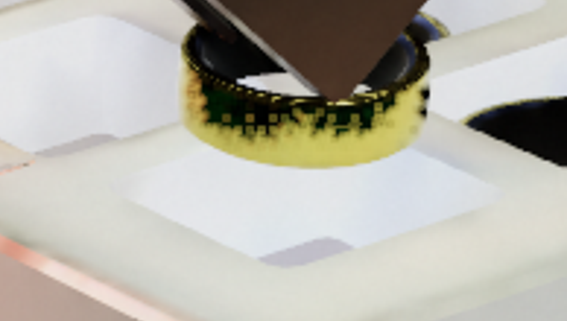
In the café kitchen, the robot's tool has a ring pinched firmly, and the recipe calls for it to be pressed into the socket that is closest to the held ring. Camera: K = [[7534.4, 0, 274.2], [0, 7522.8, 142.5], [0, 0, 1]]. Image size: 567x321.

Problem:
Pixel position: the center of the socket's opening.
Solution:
(306, 190)
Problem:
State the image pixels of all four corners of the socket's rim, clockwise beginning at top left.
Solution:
(102, 184), (327, 113), (511, 195), (284, 270)
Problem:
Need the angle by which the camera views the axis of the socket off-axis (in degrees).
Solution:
68
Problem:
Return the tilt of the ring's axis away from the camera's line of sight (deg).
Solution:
65
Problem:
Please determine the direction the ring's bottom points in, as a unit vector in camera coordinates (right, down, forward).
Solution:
[-0.05, 0.91, 0.42]
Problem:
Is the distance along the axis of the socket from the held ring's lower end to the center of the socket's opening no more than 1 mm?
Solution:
No
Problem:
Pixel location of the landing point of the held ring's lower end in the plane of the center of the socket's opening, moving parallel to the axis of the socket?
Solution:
(302, 189)
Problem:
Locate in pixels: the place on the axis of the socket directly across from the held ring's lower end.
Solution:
(305, 120)
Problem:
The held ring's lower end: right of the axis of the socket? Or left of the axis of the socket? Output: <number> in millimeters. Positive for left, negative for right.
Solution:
0.3
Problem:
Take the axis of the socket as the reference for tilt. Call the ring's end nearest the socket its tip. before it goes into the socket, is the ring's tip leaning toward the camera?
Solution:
no
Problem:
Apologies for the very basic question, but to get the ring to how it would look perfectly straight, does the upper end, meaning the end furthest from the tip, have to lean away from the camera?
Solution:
Yes
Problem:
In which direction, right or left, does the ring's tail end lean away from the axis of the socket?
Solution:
Right
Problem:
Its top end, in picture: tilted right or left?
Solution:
right
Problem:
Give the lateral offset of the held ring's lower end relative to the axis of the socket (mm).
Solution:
0.4
